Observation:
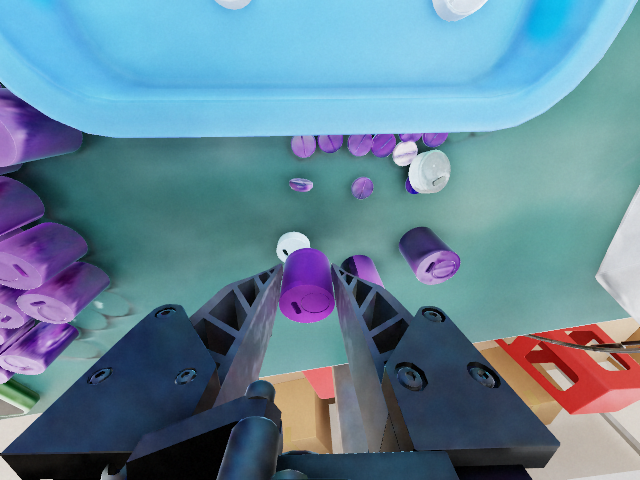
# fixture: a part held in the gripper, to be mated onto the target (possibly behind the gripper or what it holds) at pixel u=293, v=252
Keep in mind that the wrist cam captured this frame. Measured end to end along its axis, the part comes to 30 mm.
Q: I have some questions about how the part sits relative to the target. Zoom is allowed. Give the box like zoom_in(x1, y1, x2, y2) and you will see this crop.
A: zoom_in(260, 210, 390, 340)
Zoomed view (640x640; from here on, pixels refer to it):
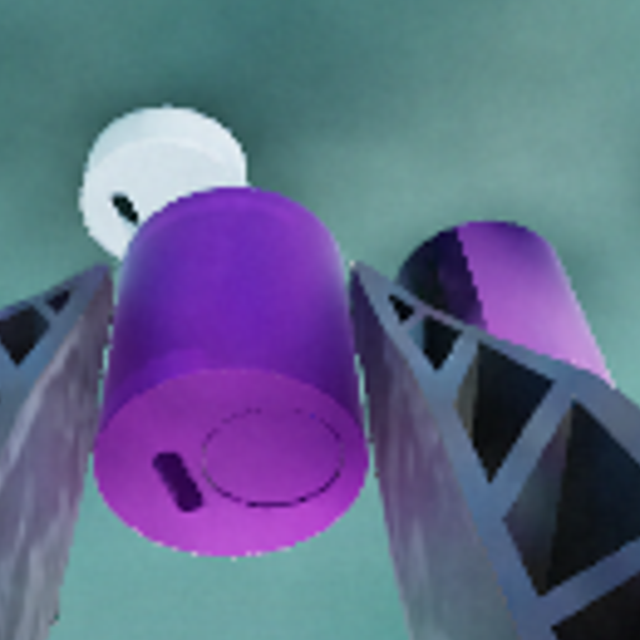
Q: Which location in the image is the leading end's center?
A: (232, 276)
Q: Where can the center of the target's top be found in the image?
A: (165, 206)
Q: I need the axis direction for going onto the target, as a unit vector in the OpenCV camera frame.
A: [-0.06, -0.54, 0.84]
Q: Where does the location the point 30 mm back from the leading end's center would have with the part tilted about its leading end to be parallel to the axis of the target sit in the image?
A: (237, 470)
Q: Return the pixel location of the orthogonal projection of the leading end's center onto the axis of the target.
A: (159, 292)
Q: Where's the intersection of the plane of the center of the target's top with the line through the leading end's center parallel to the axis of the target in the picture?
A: (230, 192)
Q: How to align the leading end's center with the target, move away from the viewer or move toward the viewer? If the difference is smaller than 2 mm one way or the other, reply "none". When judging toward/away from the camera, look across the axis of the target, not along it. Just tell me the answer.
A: away
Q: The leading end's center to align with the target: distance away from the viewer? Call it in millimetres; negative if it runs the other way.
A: 3
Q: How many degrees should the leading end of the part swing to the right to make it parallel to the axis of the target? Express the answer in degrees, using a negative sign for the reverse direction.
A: -1
